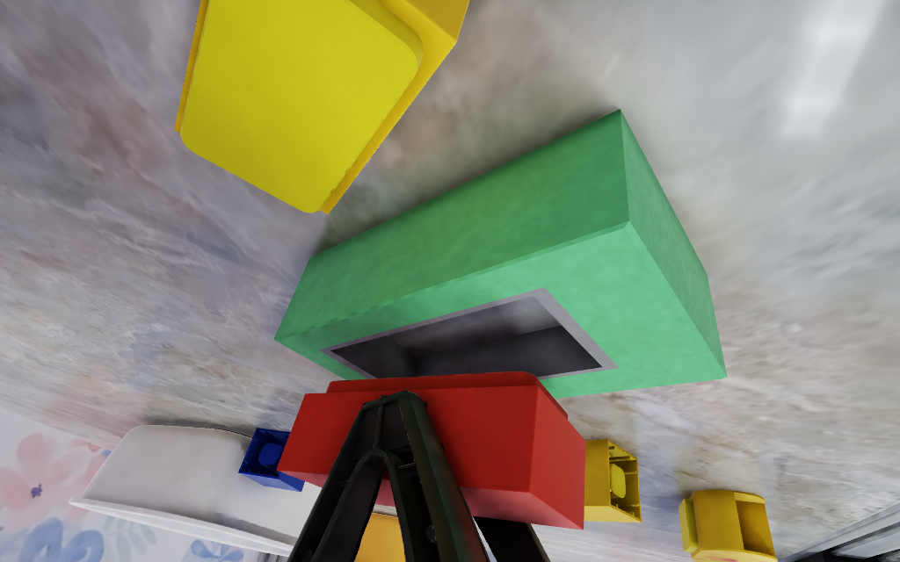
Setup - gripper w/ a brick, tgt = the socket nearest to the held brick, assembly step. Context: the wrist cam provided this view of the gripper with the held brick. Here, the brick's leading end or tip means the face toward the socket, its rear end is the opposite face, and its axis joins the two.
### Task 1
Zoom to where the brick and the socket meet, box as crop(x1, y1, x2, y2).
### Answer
crop(240, 52, 750, 562)
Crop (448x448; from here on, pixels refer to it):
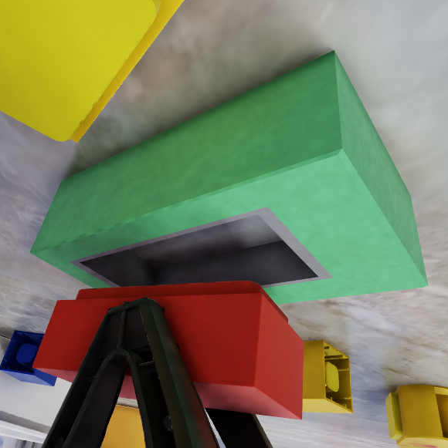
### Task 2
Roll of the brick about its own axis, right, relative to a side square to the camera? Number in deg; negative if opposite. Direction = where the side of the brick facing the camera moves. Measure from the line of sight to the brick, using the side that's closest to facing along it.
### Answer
-34
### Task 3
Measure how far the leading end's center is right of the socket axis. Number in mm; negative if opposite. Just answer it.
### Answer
-1.6
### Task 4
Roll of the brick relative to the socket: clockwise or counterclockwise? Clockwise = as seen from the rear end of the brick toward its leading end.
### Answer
Clockwise
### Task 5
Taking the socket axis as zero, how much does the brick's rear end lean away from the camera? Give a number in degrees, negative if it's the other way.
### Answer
1
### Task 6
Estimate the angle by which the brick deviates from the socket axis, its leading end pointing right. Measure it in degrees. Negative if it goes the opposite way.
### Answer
1
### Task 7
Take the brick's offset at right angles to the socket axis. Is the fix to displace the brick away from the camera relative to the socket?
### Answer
No
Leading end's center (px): (177, 304)
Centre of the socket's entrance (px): (189, 269)
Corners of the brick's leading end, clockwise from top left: (74, 288), (256, 278), (291, 321), (125, 320)
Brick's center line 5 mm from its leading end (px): (174, 320)
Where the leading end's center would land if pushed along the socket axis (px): (183, 274)
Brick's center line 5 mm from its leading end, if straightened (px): (174, 320)
